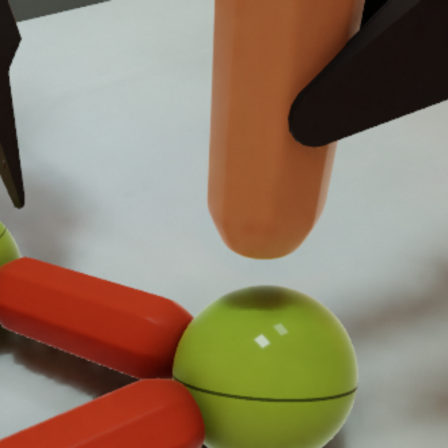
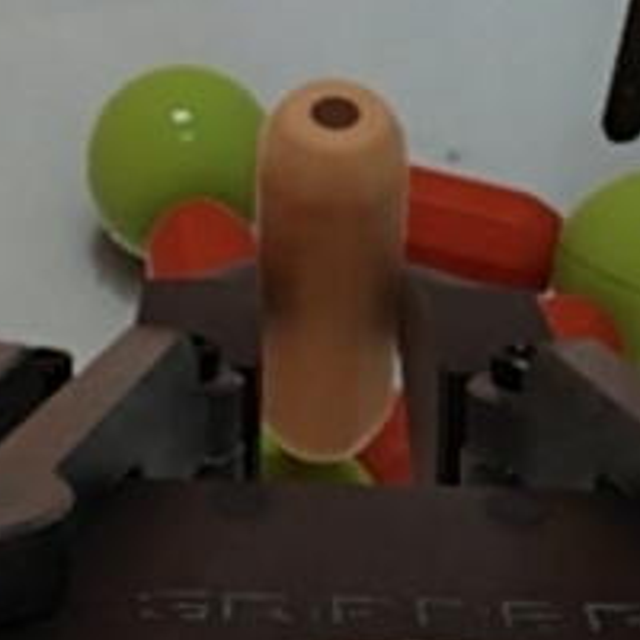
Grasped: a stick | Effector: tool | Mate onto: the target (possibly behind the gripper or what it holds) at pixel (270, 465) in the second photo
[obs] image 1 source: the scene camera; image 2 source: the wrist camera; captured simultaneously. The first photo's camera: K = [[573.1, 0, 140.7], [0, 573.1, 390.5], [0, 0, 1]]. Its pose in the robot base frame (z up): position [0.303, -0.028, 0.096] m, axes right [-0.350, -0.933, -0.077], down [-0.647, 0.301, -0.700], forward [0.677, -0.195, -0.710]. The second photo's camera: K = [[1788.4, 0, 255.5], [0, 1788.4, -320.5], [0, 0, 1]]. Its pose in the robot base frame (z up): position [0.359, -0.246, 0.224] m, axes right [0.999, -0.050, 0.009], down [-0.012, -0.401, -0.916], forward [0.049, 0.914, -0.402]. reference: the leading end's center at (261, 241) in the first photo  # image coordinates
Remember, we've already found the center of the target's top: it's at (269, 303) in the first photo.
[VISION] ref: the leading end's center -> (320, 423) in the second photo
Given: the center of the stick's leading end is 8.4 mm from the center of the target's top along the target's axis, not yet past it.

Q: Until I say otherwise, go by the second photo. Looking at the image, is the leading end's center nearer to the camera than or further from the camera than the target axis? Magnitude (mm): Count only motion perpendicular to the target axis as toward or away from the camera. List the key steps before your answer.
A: The second photo: leading end at (320, 423), target at (270, 465)
The first photo: leading end at (261, 241), target at (269, 303)
Let g be the gap along the axis, d the offset away from the second photo's camera, and s the offset to the right in the second photo
s ≈ 6.4 mm
In the second photo it looks 5.2 mm out along the axis: 0.68 g + 0.74 d - 0.01 s = 5.2
In the first photo it looks 10.3 mm out along the axis: 0.8 g - 0.28 d + 0.53 s = 10.3
Solving: g = 8.4 mm, d = -0.6 mm
So: Nearer, 0.6 mm
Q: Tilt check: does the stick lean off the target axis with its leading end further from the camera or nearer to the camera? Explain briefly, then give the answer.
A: If it were straight, the stick would be seen about 44° from end-on
It's seen about 42° from end-on
Its rear end leans 44 - 42 = 2° nearer to the camera, so its leading end points further from the camera
So: Further
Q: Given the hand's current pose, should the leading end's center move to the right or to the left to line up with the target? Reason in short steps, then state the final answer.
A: Leading end at (320, 423), target at (270, 465)
Gap along the axis ≈ 8.4 mm
Pushed straight on, it lands at (318, 471)
Its miss has a component of 48.7 px to the right
Scale that way ≈ 7.63 px/mm
Offset = 48.7 / 7.63 = 6.4 mm
So: Left
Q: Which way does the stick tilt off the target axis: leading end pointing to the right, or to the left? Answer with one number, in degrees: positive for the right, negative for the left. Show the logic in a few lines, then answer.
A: Leading end at (320, 423)
50 mm back along its center line: (335, 116)
If it were straight, that would be at (330, 105)
The difference has a component of 4.8 px to the right
At about 8.53 px/mm, that's 4.8 / 8.53 = 0.6 mm
Its rear end leans asin(0.6 / 50) = 1° that way, so its leading end points to the left
So: -1
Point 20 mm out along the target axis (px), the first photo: (281, 193)
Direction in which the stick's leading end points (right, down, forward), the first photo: [0.04, 0.72, 0.70]
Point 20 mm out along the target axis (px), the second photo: (272, 349)
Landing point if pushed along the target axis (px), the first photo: (257, 282)
